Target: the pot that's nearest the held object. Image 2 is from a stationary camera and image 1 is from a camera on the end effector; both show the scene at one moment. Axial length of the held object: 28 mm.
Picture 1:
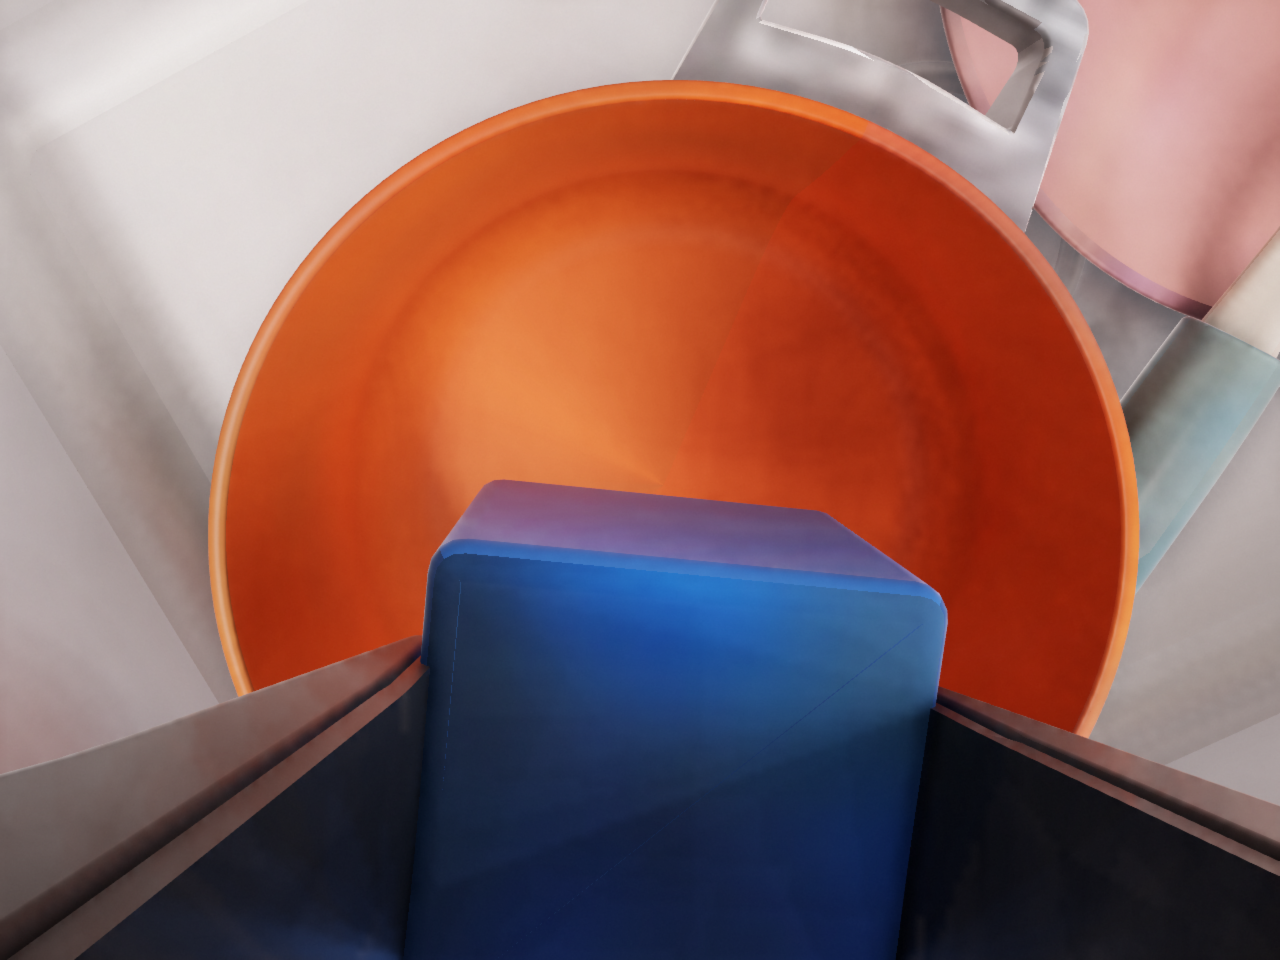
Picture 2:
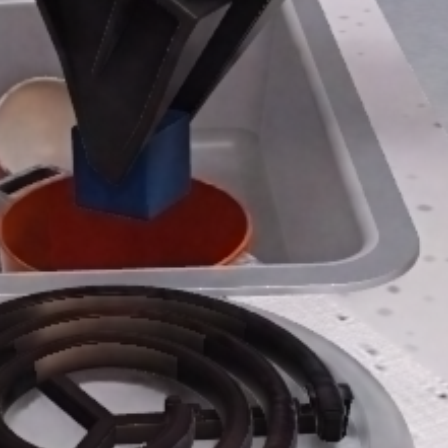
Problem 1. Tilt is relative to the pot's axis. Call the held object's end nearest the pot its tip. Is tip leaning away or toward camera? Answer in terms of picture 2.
toward
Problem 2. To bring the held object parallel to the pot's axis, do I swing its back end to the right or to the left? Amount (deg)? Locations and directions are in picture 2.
Right, 0.8°
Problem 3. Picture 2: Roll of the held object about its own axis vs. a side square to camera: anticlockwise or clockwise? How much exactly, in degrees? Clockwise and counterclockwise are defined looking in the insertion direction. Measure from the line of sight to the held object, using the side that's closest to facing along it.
Clockwise, 31.7°
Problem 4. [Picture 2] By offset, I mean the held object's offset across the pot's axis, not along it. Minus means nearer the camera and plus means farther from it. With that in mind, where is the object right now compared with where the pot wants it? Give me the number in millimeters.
-5 mm
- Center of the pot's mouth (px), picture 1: (673, 568)
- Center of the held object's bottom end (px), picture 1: (641, 665)
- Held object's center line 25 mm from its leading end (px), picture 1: (664, 796)
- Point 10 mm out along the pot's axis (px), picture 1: (676, 599)
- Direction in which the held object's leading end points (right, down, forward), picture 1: [-0.05, -0.13, 0.99]
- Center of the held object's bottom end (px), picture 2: (133, 200)
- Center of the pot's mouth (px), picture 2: (122, 223)
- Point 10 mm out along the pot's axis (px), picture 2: (122, 196)
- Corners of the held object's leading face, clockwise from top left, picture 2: (72, 208), (118, 178), (193, 192), (148, 224)
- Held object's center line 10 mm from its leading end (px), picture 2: (132, 172)
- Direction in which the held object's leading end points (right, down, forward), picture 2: [0.09, 0.90, 0.43]
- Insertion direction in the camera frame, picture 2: [0.08, 0.87, 0.49]
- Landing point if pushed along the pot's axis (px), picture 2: (133, 229)
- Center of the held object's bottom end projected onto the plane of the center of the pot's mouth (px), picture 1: (641, 623)
